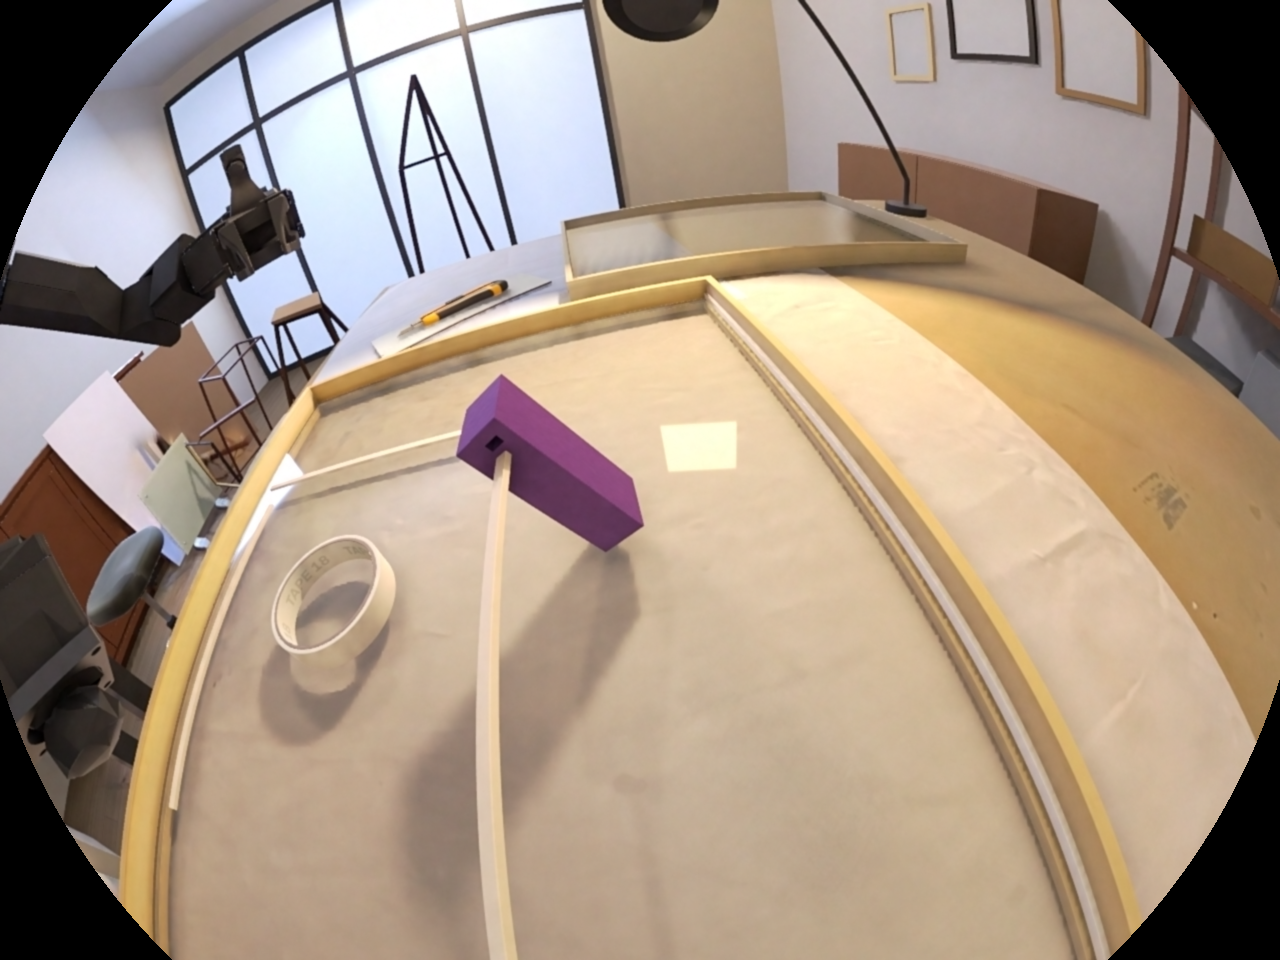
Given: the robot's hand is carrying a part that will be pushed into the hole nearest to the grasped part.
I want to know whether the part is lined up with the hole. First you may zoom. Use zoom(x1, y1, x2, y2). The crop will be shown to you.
zoom(440, 420, 540, 520)
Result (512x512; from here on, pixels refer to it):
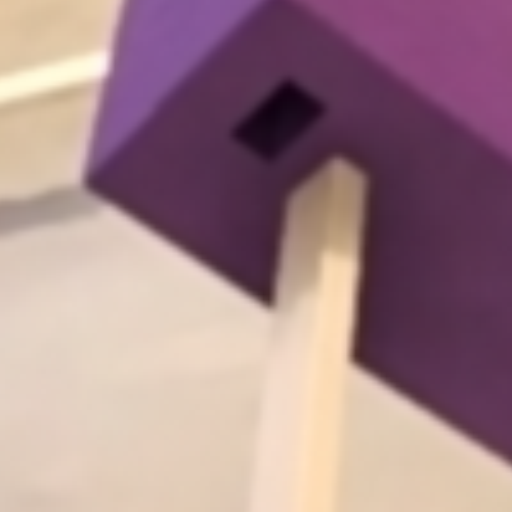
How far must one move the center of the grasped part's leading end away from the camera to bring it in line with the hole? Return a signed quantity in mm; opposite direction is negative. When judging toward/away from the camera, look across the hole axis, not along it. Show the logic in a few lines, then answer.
Leading end at (327, 188), hole at (278, 121)
Gap along the axis ≈ 1.4 mm
Pushed straight in, it lands at (328, 177)
Its miss has a component of 50.9 px further from the camera
Scale that way ≈ 10.45 px/mm
Offset = 50.9 / 10.45 = 4.9 mm
Answer: -4.9
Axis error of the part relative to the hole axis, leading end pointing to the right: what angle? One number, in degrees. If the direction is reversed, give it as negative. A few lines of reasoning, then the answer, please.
Leading end at (327, 188)
30 mm back along its center line: (300, 466)
If it were straight, that would be at (305, 464)
The difference has a component of 5.1 px to the left
At about 14.72 px/mm, that's 5.1 / 14.72 = 0.3 mm
Its back end leans asin(0.3 / 30) = 1° that way, so its leading end points to the right
Answer: 1
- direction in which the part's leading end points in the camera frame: [-0.16, -0.66, 0.74]
